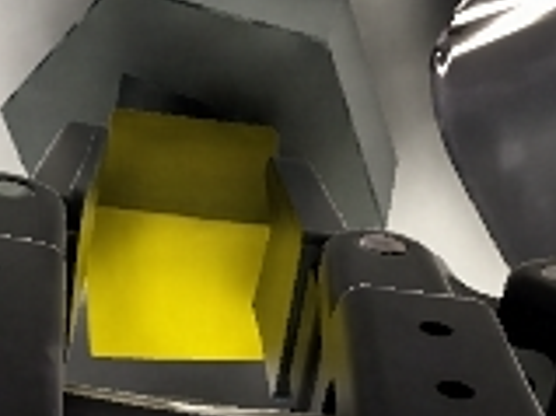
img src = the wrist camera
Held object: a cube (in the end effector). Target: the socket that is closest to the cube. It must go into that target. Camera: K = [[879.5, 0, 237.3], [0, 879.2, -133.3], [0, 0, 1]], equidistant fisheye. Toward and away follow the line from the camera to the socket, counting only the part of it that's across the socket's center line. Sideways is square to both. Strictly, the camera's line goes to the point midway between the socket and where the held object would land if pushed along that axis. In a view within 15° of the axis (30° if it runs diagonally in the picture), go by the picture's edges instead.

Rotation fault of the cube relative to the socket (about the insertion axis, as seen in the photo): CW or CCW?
CCW
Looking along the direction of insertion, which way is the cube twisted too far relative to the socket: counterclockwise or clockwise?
counterclockwise
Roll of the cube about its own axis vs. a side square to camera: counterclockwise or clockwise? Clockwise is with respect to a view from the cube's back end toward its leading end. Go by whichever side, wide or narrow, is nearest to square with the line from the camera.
Counterclockwise
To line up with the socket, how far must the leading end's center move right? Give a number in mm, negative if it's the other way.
-2.9
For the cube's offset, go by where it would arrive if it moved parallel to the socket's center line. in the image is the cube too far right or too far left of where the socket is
too far right
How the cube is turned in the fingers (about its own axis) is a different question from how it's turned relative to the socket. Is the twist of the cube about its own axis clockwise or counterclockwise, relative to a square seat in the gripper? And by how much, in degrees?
Counterclockwise, 7.9°
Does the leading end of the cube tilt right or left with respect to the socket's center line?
Left
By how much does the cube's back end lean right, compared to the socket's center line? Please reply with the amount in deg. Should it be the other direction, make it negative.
11.9
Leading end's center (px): (193, 188)
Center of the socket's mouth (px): (183, 173)
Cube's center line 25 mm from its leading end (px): (179, 277)
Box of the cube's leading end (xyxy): [113, 107, 275, 253]
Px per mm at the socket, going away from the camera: 4.6
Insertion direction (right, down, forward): [0.24, -0.16, 0.96]
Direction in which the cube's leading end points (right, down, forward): [0.04, -0.22, 0.97]
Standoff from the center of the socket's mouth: 3.7 mm
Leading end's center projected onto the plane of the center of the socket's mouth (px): (199, 178)
